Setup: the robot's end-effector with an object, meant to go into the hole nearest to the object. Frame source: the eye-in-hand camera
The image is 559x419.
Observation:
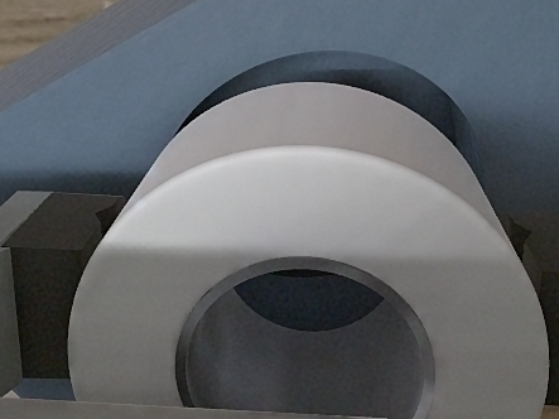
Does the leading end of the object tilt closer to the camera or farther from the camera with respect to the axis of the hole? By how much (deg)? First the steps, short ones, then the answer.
Leading end at (310, 253)
20 mm back along its center line: (305, 345)
If it were straight, that would be at (328, 362)
The difference has a component of 19.3 px closer to the camera
At about 6.45 px/mm, that's 19.3 / 6.45 = 3.0 mm
Its rear end leans asin(3.0 / 20) = 9° that way, so its leading end points farther from the camera
=> Farther, 9°

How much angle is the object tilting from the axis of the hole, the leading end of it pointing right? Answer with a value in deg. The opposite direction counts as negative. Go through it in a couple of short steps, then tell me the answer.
Leading end at (310, 253)
20 mm back along its center line: (305, 345)
If it were straight, that would be at (328, 362)
The difference has a component of 19.2 px left
At about 8.49 px/mm, that's 19.2 / 8.49 = 2.3 mm
Its rear end leans asin(2.3 / 20) = 7° that way, so its leading end points right
=> +7

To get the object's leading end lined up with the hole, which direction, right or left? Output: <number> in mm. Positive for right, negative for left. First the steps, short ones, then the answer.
Leading end at (310, 253), hole at (323, 205)
Gap along the axis ≈ 10.8 mm
Pushed straight in, it lands at (303, 211)
Its miss has a component of 20.5 px left
Scale that way ≈ 6.11 px/mm
Offset = 20.5 / 6.11 = 3.4 mm
=> +3.4
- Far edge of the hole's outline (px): (346, 330)
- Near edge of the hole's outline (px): (295, 53)
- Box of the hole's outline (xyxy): [156, 50, 484, 333]
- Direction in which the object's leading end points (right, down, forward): [0.05, -0.23, 0.97]
